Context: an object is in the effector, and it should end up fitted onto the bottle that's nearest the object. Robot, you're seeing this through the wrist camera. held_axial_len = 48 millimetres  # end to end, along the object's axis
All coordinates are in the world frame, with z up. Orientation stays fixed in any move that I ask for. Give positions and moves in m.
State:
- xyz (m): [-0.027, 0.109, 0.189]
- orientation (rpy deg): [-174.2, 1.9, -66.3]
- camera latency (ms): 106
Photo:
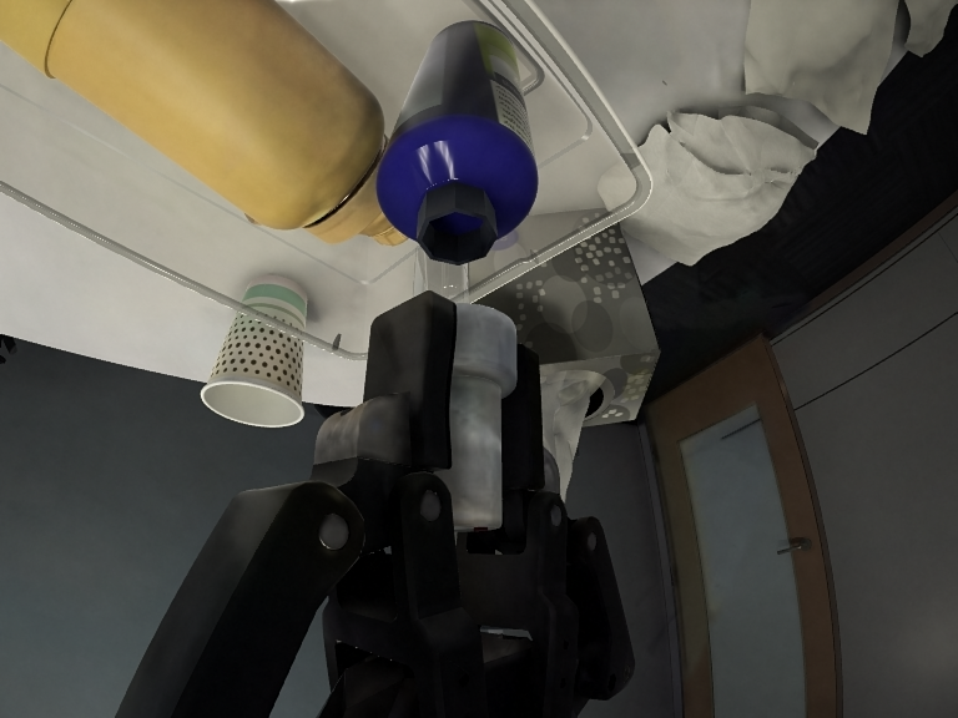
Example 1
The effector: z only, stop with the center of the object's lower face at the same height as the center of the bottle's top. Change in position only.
[0.000, 0.000, -0.029]
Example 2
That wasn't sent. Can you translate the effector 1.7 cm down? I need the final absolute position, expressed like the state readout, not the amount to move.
[-0.027, 0.109, 0.172]
